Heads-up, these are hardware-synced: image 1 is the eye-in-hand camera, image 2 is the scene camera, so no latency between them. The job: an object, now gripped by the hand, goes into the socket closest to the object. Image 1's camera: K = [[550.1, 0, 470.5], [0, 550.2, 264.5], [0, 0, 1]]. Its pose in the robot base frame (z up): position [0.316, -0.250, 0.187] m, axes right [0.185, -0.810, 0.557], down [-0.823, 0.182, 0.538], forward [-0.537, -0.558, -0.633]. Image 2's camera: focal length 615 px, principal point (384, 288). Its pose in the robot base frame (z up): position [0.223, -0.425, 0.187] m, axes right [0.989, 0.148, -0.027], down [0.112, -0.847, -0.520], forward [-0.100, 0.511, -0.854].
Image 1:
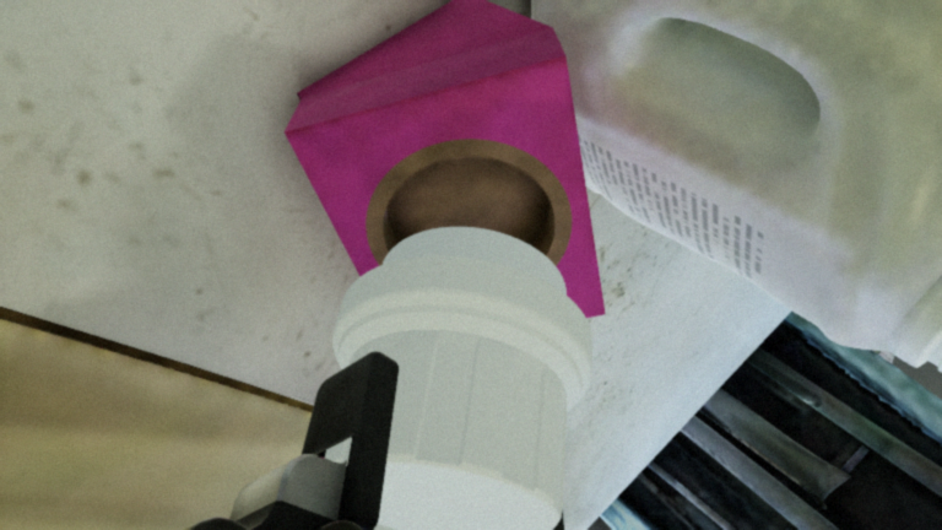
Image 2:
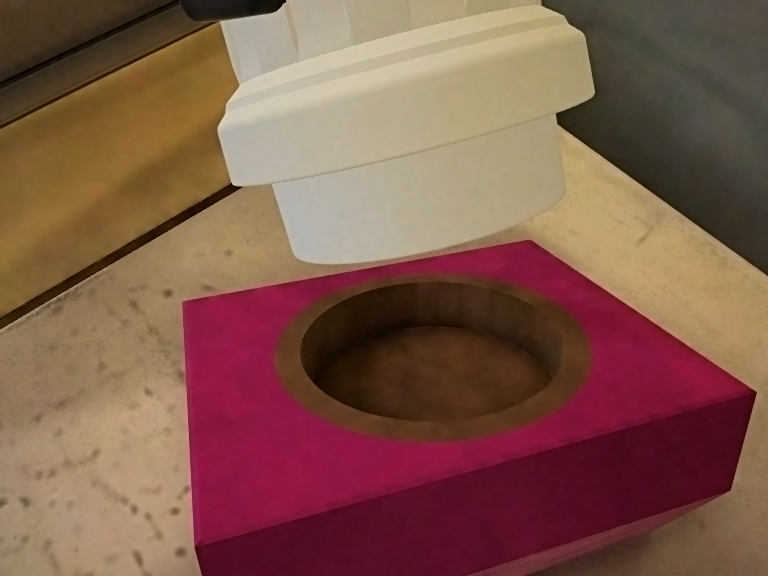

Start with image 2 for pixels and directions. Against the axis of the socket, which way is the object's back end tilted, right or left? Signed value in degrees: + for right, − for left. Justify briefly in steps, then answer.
Leading end at (426, 217)
30 mm back along its center line: (392, 71)
If it were straight, that would be at (422, 67)
The difference has a component of 30.8 px left
At about 5.17 px/mm, that's 30.8 / 5.17 = 6.0 mm
Its back end leans asin(6.0 / 30) = 12° that way, so its leading end points right
=> -12
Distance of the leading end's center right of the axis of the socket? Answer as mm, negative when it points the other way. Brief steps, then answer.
Leading end at (426, 217), socket at (429, 338)
Gap along the axis ≈ 30.0 mm
Pushed straight in, it lands at (428, 339)
Its miss has a component of 1.3 px left
Scale that way ≈ 4.3 px/mm
Offset = 1.3 / 4.3 = 0.3 mm
=> -0.3
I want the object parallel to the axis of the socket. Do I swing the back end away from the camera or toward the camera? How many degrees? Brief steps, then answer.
If it were straight, the object would be seen about 70° from end-on
It's seen about 78° from end-on
Its back end leans 78 - 70 = 8° away from the camera, so its leading end points toward the camera
=> toward, 8°
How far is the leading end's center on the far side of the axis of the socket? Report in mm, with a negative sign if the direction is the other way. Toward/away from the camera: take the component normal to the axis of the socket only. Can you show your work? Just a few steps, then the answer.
Image 2: leading end at (426, 217), socket at (429, 338)
Image 1: leading end at (472, 290), socket at (469, 232)
Let g be the gap along the axis, d the offset away from image 2's camera, and s the offset to the right in image 2
s ≈ -0.3 mm
In image 2 it looks 25.6 mm out along the axis: 0.85 g + 0.52 d = 25.6
In image 1 it looks 0.2 mm across the axis (right is positive): -0.99 d + 0.14 s = 0.2
Solving: g = 30.3 mm, d = -0.2 mm
=> -0.2
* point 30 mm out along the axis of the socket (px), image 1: (471, 290)
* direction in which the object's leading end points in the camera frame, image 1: [0.13, -0.76, 0.63]
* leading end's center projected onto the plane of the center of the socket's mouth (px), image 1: (469, 233)
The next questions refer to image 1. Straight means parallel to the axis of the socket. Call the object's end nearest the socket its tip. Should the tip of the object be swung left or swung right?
It should be swung left.
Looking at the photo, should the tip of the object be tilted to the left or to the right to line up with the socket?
To the left.
